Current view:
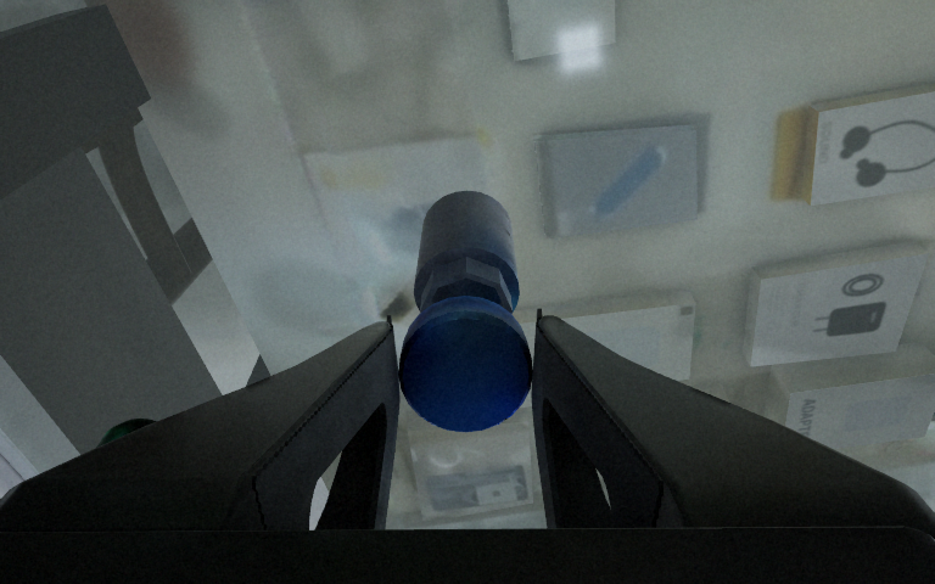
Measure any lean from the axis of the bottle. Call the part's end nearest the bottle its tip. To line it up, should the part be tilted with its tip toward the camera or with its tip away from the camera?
Tilt it 15° with its tip toward the camera.
